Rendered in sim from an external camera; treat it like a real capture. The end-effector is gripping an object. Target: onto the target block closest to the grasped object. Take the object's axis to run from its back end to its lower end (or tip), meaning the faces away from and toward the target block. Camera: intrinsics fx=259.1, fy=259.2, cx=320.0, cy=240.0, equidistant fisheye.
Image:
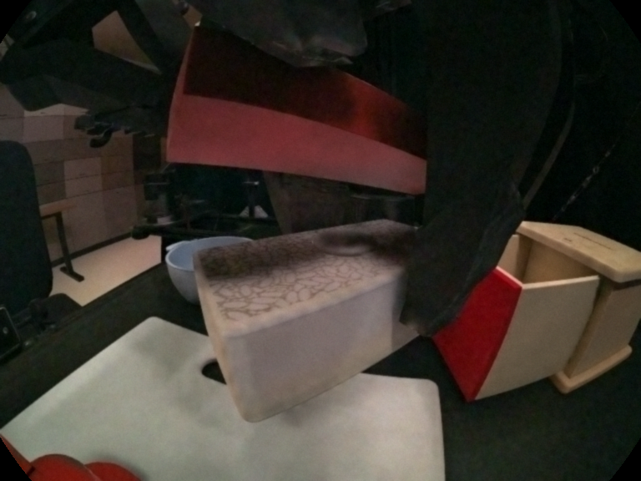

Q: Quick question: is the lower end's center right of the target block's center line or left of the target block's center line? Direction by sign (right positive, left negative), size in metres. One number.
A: 0.0028
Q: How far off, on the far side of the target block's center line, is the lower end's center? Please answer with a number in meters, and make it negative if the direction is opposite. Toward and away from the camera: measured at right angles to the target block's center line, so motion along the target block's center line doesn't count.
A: -0.0049
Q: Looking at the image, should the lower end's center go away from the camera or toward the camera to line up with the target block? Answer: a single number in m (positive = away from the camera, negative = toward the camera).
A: 0.0049
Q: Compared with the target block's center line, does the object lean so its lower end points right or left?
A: right
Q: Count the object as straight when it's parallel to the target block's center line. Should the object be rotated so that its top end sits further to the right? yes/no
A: yes
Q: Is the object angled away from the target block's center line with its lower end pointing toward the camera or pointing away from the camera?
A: toward
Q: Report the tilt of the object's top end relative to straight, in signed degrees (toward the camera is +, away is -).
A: -17°
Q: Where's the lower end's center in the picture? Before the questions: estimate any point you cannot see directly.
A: (361,166)
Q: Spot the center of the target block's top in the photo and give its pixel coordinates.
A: (345,236)
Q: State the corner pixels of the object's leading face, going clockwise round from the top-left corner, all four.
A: (177,93), (479,184), (413,194), (166,162)
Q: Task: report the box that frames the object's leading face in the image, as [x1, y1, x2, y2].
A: [166, 93, 479, 194]
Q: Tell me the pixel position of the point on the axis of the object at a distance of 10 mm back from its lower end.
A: (358,124)
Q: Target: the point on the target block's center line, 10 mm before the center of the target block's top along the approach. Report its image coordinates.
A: (347,195)
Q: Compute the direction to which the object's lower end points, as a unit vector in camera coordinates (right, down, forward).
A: [0.02, 1.00, -0.01]
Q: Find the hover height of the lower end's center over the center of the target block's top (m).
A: 0.0169 m
